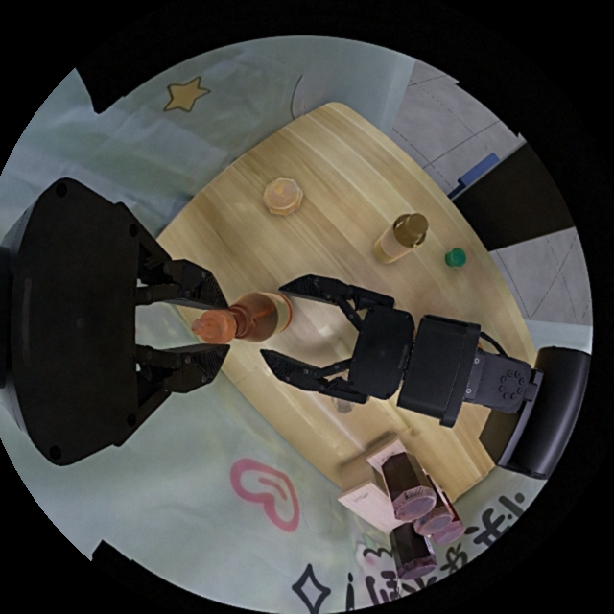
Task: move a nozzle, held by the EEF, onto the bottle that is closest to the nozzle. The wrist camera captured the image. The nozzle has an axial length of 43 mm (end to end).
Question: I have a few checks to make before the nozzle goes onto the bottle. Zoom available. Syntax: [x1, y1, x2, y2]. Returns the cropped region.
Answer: [160, 270, 260, 370]
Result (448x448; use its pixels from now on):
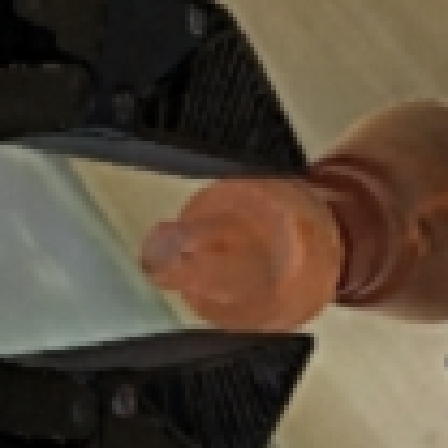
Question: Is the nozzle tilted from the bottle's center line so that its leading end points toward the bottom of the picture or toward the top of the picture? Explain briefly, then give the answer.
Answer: Leading end at (270, 253)
30 mm back along its center line: (196, 254)
If it were straight, that would be at (197, 272)
The difference has a component of 18.0 px toward the top of the picture
At about 5.74 px/mm, that's 18.0 / 5.74 = 3.1 mm
Its back end leans asin(3.1 / 30) = 6° that way, so its leading end points toward the bottom of the picture
So: down
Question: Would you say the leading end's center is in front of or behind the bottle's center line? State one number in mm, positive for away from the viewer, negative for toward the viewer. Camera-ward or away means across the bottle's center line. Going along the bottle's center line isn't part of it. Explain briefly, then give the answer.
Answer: Leading end at (270, 253), bottle at (298, 249)
Gap along the axis ≈ 4.9 mm
Pushed straight on, it lands at (280, 251)
Its miss has a component of 17.0 px away from the viewer
Scale that way ≈ 4.34 px/mm
Offset = 17.0 / 4.34 = 3.9 mm
So: 3.9
